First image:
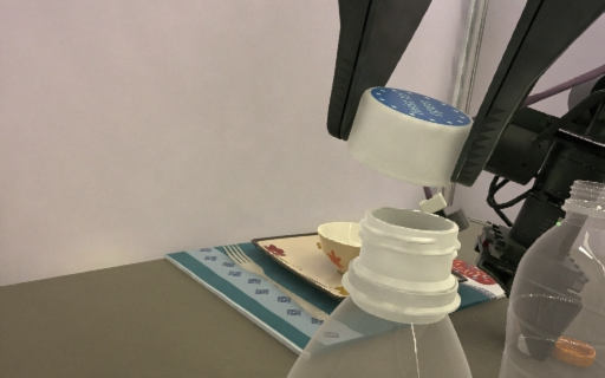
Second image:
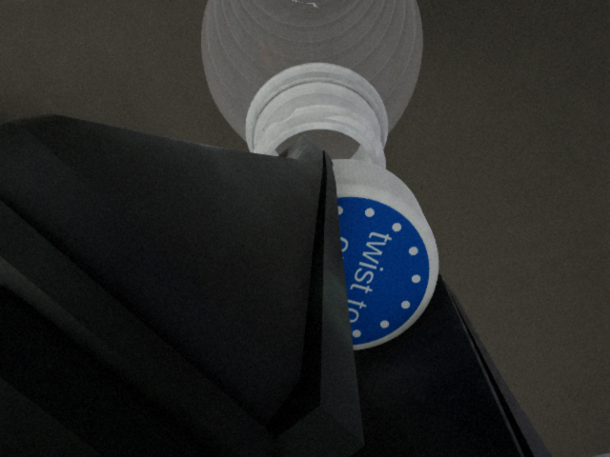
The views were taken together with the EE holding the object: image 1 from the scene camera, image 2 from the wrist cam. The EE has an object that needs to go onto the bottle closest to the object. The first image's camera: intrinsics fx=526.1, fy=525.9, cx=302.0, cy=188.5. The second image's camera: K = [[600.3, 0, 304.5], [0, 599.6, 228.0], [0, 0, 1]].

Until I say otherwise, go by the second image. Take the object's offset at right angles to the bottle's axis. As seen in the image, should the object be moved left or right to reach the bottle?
Left
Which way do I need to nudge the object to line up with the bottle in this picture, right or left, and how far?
Left, 3.3 mm
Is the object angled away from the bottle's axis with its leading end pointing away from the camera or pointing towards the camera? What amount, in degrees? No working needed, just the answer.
away, 16 deg
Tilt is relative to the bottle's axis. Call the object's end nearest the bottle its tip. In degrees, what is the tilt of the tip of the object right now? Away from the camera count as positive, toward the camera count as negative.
+16°
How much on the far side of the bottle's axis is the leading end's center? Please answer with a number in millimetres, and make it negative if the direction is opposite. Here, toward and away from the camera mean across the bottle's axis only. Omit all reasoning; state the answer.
4.1
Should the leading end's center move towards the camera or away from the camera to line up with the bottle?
towards
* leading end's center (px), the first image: [401, 160]
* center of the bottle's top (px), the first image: [411, 218]
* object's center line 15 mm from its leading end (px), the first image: [419, 107]
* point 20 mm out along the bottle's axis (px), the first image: [423, 144]
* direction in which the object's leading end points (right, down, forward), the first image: [-0.23, 0.87, 0.43]
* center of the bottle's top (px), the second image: [319, 178]
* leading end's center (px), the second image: [342, 238]
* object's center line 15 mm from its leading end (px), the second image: [347, 273]
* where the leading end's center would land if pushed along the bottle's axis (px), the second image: [337, 194]
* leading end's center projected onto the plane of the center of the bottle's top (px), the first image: [392, 214]
